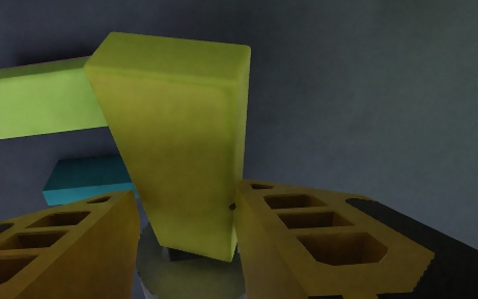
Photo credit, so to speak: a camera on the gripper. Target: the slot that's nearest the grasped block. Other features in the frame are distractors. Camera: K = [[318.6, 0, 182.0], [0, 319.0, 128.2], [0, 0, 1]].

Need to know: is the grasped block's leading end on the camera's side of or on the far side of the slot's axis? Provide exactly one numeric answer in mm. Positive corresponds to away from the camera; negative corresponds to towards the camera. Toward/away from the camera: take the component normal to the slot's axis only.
-4.4
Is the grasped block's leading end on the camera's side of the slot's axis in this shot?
yes
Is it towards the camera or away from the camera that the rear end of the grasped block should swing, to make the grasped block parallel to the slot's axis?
away
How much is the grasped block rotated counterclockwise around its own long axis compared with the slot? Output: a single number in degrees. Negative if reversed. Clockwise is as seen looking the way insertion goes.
-20
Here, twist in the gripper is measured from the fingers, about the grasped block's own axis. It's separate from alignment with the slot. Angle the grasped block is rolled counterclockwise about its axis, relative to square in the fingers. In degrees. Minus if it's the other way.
-19
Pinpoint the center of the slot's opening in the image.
(200, 243)
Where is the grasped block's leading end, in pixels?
(198, 240)
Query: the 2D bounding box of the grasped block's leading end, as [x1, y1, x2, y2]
[160, 219, 238, 262]
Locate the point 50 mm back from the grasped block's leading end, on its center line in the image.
(187, 176)
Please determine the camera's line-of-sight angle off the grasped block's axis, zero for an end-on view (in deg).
21 deg
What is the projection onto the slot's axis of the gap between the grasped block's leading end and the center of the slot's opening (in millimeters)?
7.4 mm
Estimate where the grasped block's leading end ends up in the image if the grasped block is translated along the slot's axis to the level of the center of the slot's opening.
(200, 252)
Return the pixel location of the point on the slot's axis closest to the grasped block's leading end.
(198, 232)
